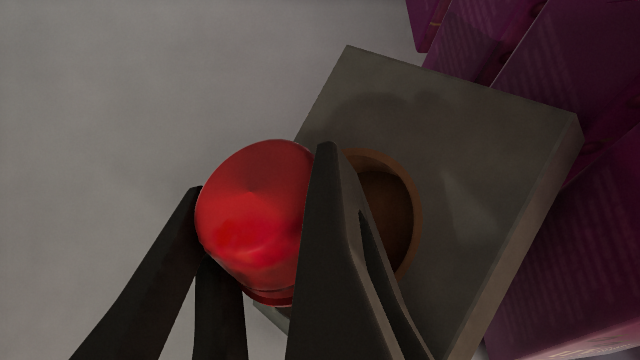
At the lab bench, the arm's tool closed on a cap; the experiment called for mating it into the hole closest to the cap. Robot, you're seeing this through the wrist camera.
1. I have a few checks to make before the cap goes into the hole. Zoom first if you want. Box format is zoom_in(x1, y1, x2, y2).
zoom_in(150, 50, 460, 360)
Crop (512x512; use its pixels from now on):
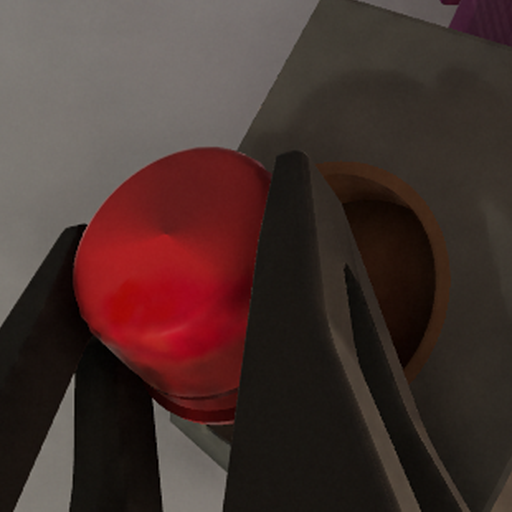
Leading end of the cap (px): (241, 316)
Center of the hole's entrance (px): (317, 291)
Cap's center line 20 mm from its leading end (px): (170, 239)
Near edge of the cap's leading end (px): (330, 361)
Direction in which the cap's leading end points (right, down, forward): [0.42, 0.55, 0.72]
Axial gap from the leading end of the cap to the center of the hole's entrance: 16.4 mm
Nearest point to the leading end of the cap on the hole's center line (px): (263, 261)
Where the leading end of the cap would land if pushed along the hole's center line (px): (297, 341)
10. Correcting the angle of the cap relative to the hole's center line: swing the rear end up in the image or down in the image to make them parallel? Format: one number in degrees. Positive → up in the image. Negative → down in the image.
-14
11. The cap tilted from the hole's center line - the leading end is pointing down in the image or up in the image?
Down
